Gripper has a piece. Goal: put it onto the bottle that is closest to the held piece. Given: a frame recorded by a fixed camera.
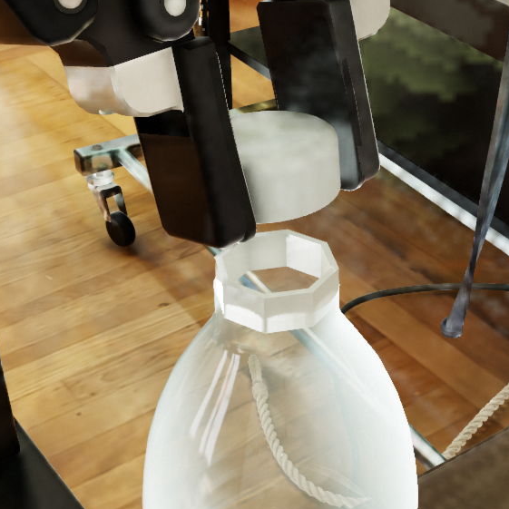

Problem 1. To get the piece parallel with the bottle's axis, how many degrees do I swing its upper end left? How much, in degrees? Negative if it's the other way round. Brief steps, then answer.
Leading end at (266, 191)
10 mm back along its center line: (261, 144)
If it were straight, that would be at (264, 146)
The difference has a component of 3.1 px left
At about 5.18 px/mm, that's 3.1 / 5.18 = 0.6 mm
Its upper end leans asin(0.6 / 10) = 3° that way, so its leading end points right
Answer: -3
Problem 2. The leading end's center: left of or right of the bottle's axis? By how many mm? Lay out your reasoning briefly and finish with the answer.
Leading end at (266, 191), bottle at (276, 261)
Gap along the axis ≈ 10.6 mm
Pushed straight on, it lands at (267, 236)
Its miss has a component of 7.7 px left
Scale that way ≈ 5.0 px/mm
Offset = 7.7 / 5.0 = 1.5 mm
Answer: left, 1.5 mm
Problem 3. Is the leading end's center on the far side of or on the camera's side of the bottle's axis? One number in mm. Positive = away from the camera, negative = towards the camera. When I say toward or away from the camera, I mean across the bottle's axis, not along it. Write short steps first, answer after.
Leading end at (266, 191), bottle at (276, 261)
Gap along the axis ≈ 10.6 mm
Pushed straight on, it lands at (267, 236)
Its miss has a component of 25.6 px away from the camera
Scale that way ≈ 2.73 px/mm
Offset = 25.6 / 2.73 = 9.4 mm
Answer: +9.4
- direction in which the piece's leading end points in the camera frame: [0.07, 0.88, 0.48]
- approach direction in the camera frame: [0.01, 0.83, 0.56]
